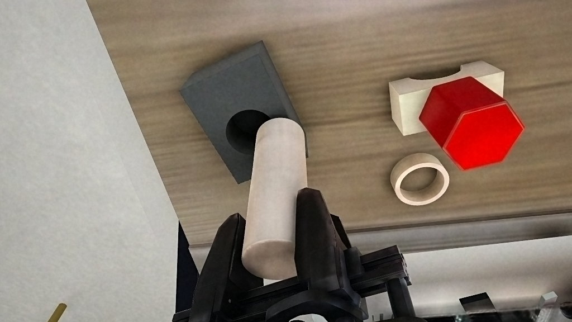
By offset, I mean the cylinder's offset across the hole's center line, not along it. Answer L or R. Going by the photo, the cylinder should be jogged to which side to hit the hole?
L
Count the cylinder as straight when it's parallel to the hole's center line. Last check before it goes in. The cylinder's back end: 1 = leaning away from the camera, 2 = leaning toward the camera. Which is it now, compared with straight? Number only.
1
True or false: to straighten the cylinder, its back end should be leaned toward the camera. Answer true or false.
true
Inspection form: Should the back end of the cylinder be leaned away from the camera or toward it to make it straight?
The back end should be leaned 9° toward the camera.
